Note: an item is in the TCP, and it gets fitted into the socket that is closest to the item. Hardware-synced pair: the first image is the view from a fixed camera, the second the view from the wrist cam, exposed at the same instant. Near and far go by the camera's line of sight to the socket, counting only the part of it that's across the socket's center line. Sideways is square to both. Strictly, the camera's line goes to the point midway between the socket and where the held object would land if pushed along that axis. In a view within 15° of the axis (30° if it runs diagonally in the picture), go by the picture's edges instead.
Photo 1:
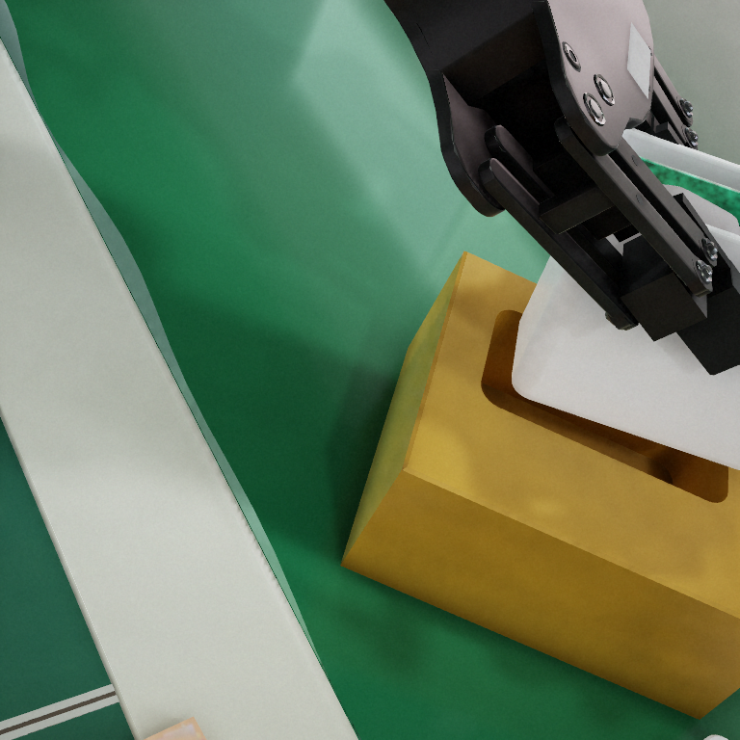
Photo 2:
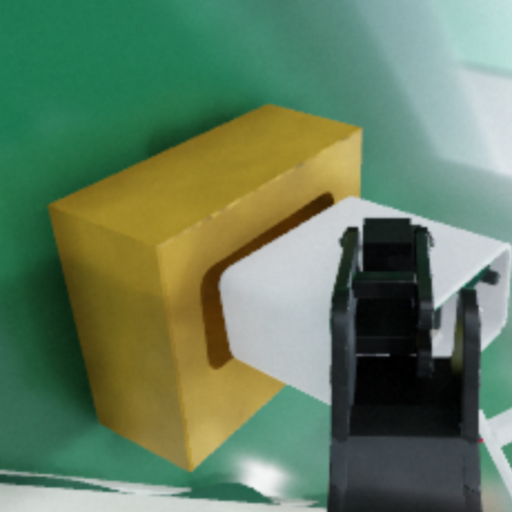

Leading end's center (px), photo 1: [633, 394]
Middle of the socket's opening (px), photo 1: [609, 403]
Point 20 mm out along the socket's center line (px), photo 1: [653, 348]
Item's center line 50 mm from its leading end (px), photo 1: [733, 224]
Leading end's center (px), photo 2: [295, 272]
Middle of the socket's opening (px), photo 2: [275, 276]
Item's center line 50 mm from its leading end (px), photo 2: [436, 328]
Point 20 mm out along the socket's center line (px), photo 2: [331, 297]
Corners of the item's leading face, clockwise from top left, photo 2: [214, 272], [354, 190], [358, 272], [230, 362]
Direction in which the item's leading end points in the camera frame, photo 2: [-0.79, -0.31, 0.52]
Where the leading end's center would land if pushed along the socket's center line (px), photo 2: [282, 268]
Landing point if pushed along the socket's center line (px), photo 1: [623, 406]
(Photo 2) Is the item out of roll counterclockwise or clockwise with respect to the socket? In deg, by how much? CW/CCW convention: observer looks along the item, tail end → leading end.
Counterclockwise, 1 degree
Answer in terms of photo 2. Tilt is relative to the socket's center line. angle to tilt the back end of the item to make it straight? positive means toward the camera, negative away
-7°
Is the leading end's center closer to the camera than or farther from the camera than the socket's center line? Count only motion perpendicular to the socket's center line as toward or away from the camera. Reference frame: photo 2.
Farther
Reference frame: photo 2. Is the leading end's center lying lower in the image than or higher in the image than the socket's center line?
Higher
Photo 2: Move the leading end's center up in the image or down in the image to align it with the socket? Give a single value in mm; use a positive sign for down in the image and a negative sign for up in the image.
3.0
